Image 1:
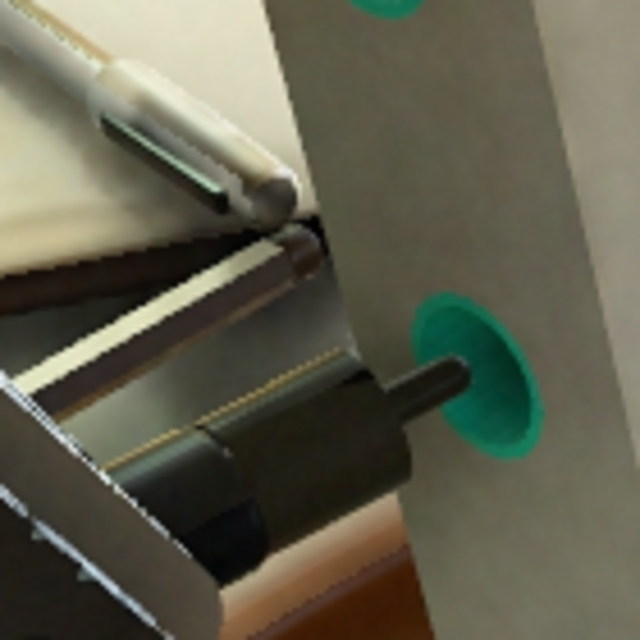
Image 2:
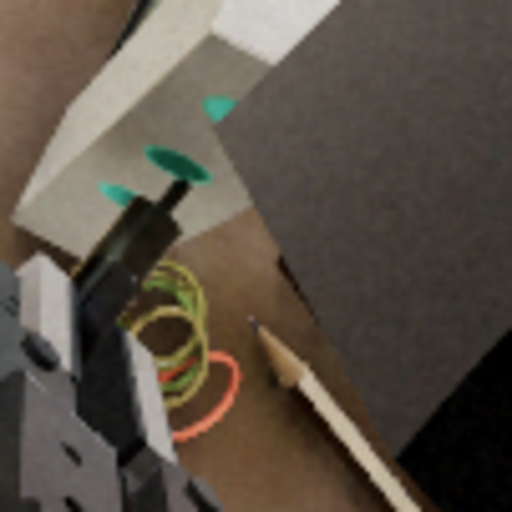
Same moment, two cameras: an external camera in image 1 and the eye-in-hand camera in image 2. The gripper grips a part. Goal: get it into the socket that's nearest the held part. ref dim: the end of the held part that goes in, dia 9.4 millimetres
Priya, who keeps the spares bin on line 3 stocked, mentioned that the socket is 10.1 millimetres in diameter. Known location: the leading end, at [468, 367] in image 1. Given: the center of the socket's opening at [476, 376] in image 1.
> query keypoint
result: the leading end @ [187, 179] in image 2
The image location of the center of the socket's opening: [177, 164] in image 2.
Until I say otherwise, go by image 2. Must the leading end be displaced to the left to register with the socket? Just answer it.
Yes
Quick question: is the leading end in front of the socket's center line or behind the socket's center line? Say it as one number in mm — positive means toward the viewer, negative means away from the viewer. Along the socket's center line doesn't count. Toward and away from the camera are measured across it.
+2
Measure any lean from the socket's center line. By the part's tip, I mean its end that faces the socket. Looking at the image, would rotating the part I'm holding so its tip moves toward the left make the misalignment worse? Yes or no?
No
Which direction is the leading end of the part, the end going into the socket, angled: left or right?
right
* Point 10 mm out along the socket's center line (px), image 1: [363, 447]
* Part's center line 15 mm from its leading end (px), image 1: [267, 471]
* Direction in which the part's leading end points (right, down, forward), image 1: [0.81, -0.45, 0.37]
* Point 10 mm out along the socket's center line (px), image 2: [151, 221]
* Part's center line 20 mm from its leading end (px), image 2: [106, 281]
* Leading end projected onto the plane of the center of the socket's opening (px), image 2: [192, 168]
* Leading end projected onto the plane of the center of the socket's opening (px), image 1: [489, 354]
